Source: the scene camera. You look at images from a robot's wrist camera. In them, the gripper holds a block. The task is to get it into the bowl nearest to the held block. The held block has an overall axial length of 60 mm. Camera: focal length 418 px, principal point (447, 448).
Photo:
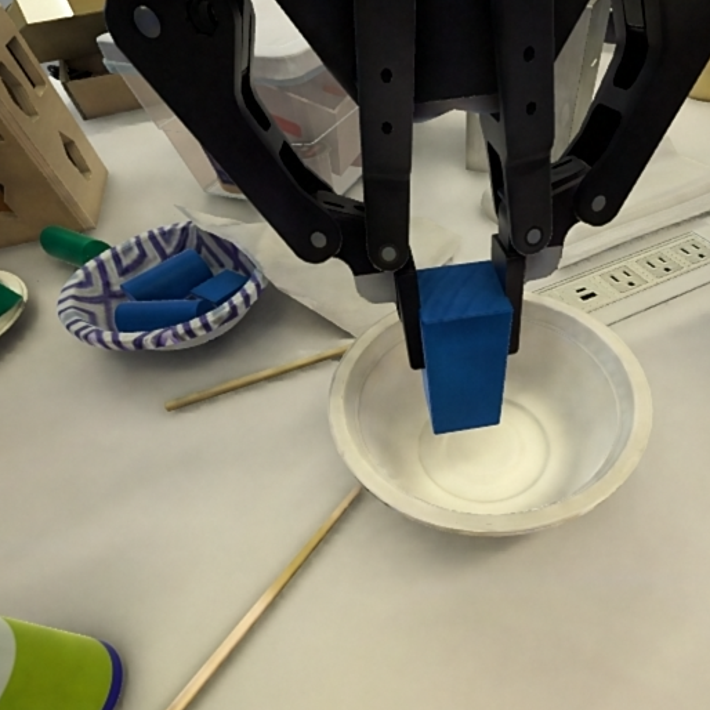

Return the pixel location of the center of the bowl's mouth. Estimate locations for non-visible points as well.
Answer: (486, 384)

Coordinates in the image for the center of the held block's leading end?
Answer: (460, 405)

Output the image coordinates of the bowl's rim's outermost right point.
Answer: (632, 386)

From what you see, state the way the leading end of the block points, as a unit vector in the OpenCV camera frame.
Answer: [0.03, 0.56, 0.83]

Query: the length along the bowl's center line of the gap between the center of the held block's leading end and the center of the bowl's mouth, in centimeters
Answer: 0.70 cm

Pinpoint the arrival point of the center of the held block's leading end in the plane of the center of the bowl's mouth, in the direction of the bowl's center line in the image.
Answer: (460, 414)

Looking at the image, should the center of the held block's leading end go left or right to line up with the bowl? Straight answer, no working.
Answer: Right

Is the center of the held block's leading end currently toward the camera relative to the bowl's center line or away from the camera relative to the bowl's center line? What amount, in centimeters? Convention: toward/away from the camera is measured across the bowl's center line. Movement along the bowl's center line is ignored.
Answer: Toward, 1.94 cm

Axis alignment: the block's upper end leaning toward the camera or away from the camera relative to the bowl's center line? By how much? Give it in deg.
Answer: 0 degrees

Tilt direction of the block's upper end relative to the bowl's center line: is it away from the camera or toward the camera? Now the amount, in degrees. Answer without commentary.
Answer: 0 degrees

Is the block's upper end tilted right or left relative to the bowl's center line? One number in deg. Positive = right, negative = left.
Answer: 0
